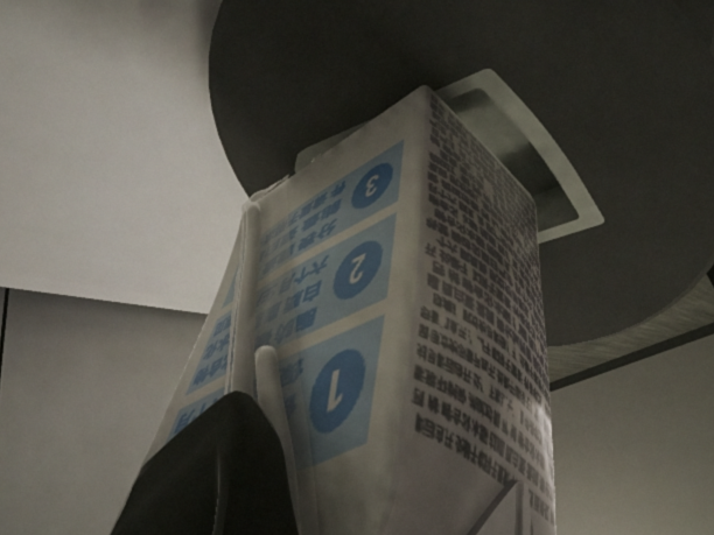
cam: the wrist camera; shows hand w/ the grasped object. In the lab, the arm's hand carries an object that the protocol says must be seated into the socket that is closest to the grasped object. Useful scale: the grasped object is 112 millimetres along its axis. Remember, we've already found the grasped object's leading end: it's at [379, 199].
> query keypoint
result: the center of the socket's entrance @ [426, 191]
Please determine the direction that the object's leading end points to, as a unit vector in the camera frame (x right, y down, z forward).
[0.17, -0.70, 0.69]
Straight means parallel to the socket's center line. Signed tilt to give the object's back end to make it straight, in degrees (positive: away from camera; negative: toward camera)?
+13.0°
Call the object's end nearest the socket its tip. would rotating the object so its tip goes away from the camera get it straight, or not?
no
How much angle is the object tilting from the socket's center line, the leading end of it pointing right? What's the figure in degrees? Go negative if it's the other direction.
-12.7
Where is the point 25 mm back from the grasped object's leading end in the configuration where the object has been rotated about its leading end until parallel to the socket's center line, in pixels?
[336, 267]
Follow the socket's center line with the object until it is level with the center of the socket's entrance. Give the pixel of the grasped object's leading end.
[396, 171]
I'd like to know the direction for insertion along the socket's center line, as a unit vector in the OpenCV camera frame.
[0.44, -0.73, 0.53]
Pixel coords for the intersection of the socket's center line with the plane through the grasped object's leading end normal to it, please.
[410, 220]
